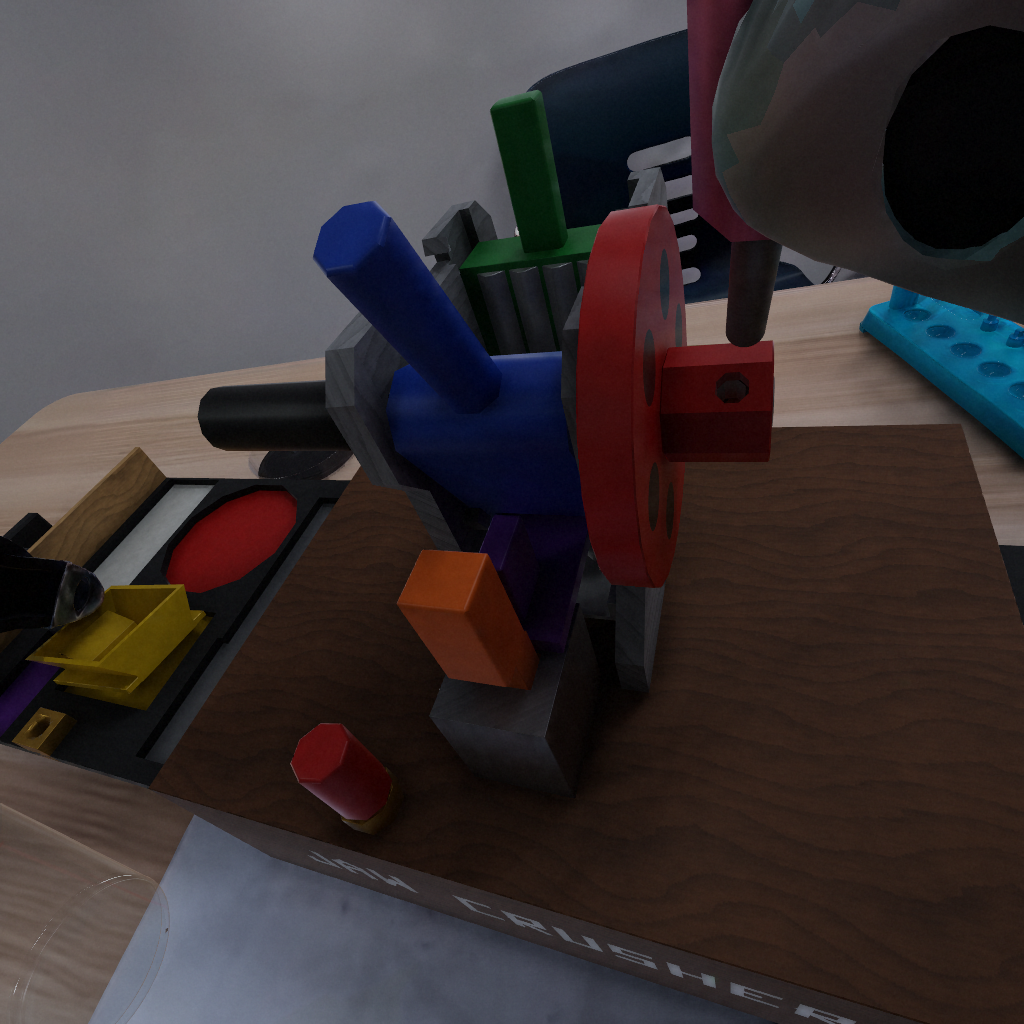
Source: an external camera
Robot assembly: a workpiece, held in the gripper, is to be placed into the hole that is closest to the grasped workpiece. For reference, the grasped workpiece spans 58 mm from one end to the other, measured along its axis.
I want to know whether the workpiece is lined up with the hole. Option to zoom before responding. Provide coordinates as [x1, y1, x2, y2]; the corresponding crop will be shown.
[610, 220, 890, 500]
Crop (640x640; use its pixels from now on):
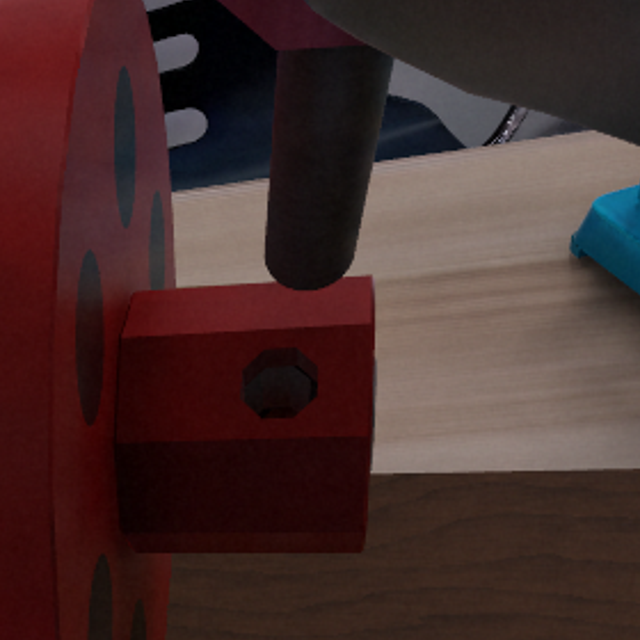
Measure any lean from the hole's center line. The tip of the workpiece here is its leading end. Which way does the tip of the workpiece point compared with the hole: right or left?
Left
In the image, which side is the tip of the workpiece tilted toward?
Left
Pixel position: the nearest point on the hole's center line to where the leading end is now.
(264,235)
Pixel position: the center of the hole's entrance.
(278,383)
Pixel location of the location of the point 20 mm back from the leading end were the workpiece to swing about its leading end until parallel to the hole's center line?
(302,100)
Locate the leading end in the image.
(307,266)
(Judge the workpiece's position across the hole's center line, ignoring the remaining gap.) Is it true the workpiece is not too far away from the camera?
Yes
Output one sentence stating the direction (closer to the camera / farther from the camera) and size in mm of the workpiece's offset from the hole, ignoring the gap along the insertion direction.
The workpiece is 2.4 mm closer to the camera.
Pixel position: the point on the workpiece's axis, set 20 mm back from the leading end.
(333,69)
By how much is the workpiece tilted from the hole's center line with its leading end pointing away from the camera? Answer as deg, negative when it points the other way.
-4
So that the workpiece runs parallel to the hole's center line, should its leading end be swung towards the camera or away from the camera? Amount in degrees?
Away, 4°
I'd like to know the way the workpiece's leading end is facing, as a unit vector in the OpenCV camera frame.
[0.31, 0.18, 0.94]
